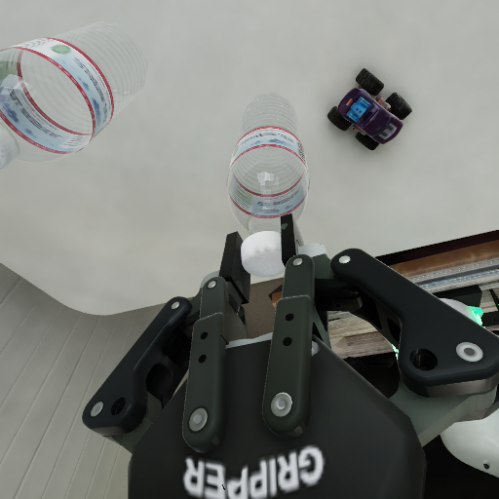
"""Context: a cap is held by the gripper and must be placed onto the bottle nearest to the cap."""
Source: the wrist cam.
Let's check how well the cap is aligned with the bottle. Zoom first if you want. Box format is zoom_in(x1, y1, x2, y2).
zoom_in(200, 170, 320, 290)
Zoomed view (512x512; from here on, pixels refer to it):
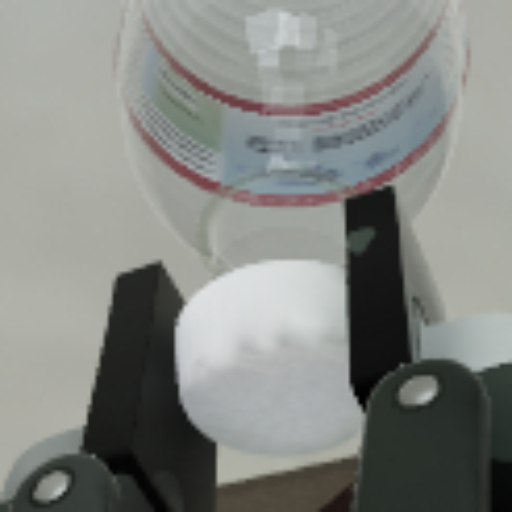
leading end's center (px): [283, 330]
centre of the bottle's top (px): [285, 284]
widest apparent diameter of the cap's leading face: 216 px
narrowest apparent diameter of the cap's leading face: 137 px
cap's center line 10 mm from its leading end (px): [289, 391]
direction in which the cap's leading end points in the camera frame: [-0.03, -0.77, 0.64]
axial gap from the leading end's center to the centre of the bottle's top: 19.3 mm
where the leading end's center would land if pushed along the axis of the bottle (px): [283, 236]
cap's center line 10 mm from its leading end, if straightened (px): [283, 386]

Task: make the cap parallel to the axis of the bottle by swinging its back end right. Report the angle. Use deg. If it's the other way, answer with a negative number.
-4

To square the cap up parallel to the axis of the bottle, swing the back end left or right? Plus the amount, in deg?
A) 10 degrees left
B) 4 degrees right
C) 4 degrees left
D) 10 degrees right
C

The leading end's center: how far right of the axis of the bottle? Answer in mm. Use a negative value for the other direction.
-0.2

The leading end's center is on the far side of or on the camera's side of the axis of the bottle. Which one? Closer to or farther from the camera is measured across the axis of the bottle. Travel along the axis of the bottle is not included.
camera's side

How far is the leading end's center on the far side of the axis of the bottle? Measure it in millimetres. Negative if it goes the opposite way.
-9.2

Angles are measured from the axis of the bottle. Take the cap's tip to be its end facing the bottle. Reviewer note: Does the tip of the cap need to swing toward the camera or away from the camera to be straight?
The tip needs to swing 6° away from the camera.

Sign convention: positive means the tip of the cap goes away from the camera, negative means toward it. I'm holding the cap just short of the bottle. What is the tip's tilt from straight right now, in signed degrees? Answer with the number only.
-6
